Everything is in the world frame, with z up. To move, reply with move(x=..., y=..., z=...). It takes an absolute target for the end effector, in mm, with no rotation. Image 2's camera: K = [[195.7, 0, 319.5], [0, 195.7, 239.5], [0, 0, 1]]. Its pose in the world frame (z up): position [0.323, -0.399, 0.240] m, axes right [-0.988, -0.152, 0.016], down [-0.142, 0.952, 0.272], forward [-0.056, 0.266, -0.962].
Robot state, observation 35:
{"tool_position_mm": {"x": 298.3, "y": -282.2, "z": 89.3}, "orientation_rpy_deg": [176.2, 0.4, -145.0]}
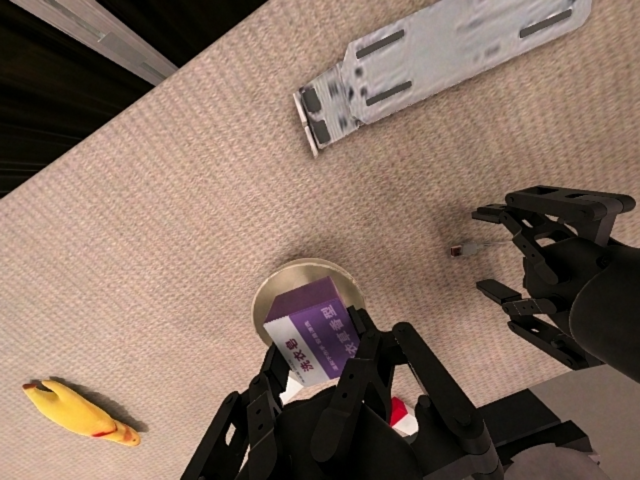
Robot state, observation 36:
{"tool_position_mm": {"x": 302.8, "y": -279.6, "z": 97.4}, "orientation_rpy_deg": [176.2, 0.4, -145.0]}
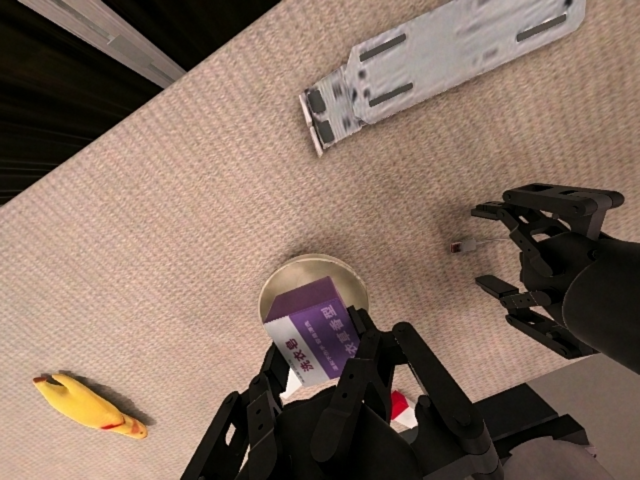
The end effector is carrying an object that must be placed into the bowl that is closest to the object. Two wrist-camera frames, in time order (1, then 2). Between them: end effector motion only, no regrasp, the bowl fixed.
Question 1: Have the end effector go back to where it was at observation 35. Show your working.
Now at {"x": 302.8, "y": -279.6, "z": 97.4}
Move by {"x": -4.5, "y": -2.6, "z": -8.1}
x: 302.8 - 4.5 = 298.3
y: -279.6 - 2.6 = -282.2
z: 97.4 - 8.1 = 89.3
Answer: move(x=298.3, y=-282.2, z=89.3)
